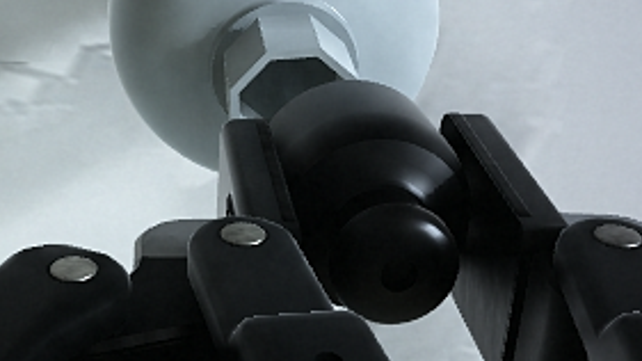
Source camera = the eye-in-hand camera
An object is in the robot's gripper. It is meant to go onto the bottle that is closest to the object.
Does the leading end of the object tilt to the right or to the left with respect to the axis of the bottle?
Left

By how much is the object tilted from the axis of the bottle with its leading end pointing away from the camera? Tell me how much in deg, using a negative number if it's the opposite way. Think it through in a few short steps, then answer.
Leading end at (344, 166)
30 mm back along its center line: (387, 252)
If it were straight, that would be at (380, 276)
The difference has a component of 20.8 px nearer to the camera
At about 6.64 px/mm, that's 20.8 / 6.64 = 3.1 mm
Its rear end leans asin(3.1 / 30) = 6° that way, so its leading end points further from the camera
=> 6

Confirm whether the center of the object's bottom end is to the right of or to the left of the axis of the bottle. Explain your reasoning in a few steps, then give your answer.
Leading end at (344, 166), bottle at (294, 109)
Gap along the axis ≈ 21.1 mm
Pushed straight on, it lands at (324, 106)
Its miss has a component of 29.3 px to the right
Scale that way ≈ 6.18 px/mm
Offset = 29.3 / 6.18 = 4.7 mm
=> Right

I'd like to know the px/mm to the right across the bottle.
6.2

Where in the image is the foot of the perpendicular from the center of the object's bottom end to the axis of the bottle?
(311, 169)
